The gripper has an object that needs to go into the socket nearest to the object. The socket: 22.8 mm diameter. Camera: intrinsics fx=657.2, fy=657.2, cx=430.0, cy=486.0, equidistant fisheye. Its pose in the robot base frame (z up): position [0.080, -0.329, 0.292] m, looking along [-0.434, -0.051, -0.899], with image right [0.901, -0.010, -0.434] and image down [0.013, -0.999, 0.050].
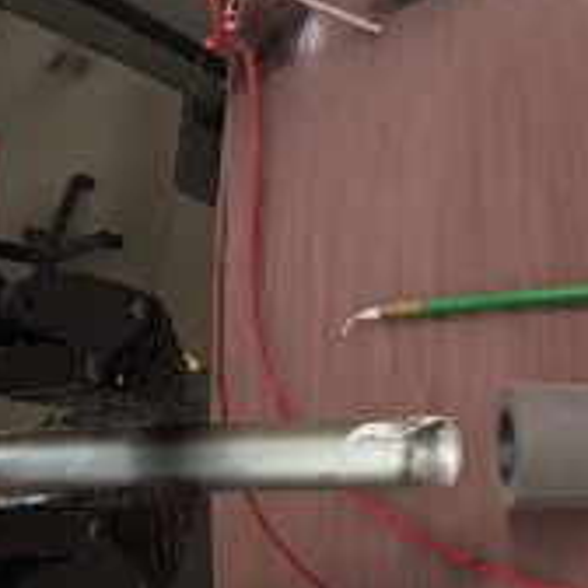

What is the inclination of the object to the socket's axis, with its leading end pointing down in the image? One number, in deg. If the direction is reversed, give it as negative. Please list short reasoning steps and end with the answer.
Leading end at (456, 452)
50 mm back along its center line: (294, 455)
If it were straight, that would be at (294, 454)
The difference has a component of 0.9 px down in the image
At about 3.28 px/mm, that's 0.9 / 3.28 = 0.3 mm
Its back end leans asin(0.3 / 50) = 0° that way
Final answer: 0
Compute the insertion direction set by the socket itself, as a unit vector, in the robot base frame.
[0.84, 0.00, -0.54]
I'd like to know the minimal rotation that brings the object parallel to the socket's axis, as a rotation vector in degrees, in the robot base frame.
[0, -1, 0]
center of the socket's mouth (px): (505, 446)
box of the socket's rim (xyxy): [497, 411, 514, 480]
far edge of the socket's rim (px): (497, 446)
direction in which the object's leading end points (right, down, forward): [0.99, -0.02, 0.14]
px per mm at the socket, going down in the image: 3.0
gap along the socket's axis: 18.1 mm
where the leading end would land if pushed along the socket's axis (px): (513, 452)
